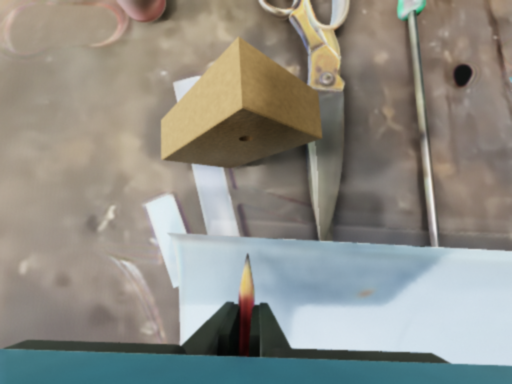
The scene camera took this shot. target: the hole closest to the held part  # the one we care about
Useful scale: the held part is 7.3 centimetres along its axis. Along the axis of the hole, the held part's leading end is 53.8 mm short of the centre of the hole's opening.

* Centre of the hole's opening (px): (246, 138)
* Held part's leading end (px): (247, 253)
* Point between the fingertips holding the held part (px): (245, 331)
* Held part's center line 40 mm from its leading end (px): (245, 345)
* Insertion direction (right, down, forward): [-0.06, -0.99, 0.09]
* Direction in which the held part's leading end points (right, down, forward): [0.02, -1.00, 0.09]
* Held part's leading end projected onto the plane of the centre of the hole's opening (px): (241, 140)
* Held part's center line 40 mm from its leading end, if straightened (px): (252, 345)
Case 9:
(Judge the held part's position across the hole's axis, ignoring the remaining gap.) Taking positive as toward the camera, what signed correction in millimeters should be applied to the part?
+2 mm
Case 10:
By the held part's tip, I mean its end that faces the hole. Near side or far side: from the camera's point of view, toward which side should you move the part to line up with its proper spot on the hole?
Near side
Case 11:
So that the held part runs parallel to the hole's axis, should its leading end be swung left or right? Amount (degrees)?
Left, 4.6 degrees
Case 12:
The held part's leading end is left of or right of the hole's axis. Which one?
Left
